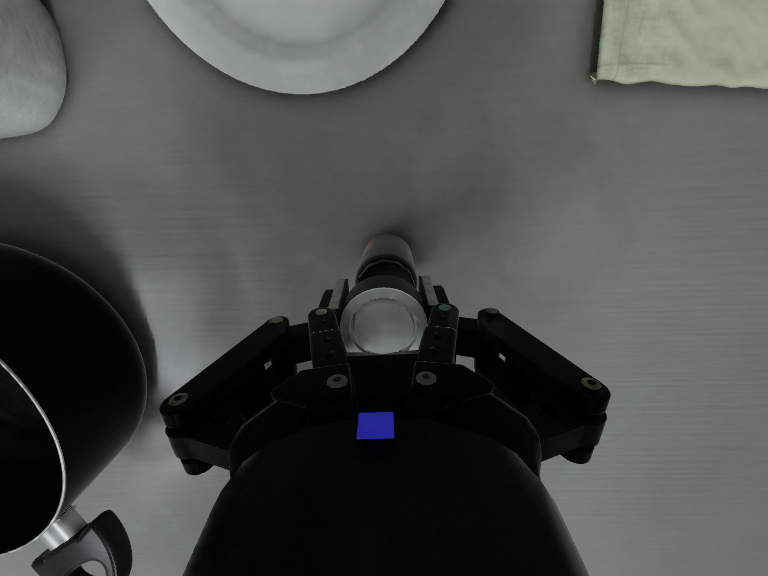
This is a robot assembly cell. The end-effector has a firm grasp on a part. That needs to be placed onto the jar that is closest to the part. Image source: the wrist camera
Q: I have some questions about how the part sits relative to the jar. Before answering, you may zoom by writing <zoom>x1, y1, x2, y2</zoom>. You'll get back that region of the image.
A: <zoom>310, 240, 450, 380</zoom>
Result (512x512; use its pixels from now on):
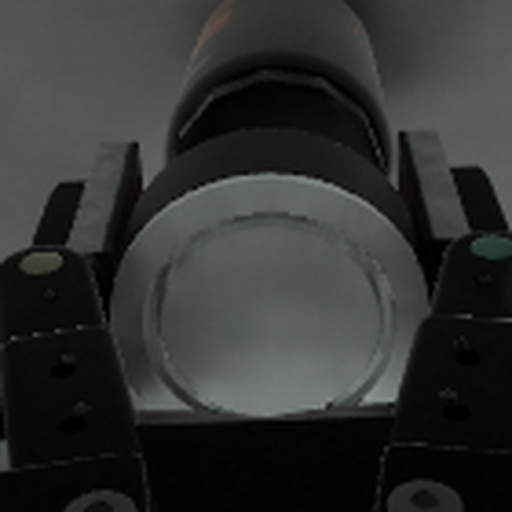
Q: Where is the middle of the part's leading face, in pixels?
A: (270, 264)
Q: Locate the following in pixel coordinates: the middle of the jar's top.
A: (277, 183)
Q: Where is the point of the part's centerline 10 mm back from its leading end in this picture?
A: (270, 299)
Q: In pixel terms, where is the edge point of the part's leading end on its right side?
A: (418, 270)
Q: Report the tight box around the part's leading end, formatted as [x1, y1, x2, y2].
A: [123, 128, 417, 387]
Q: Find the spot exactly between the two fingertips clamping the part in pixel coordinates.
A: (270, 191)
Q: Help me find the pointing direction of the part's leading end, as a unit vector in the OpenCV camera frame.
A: [0.01, -0.41, 0.91]
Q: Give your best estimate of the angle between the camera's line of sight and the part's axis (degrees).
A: 28
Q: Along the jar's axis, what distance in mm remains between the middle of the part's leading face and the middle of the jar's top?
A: 34.0 mm
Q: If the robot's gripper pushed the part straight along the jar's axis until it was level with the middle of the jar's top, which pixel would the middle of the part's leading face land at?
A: (275, 184)
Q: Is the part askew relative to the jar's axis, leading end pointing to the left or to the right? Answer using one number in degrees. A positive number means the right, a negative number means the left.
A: -1
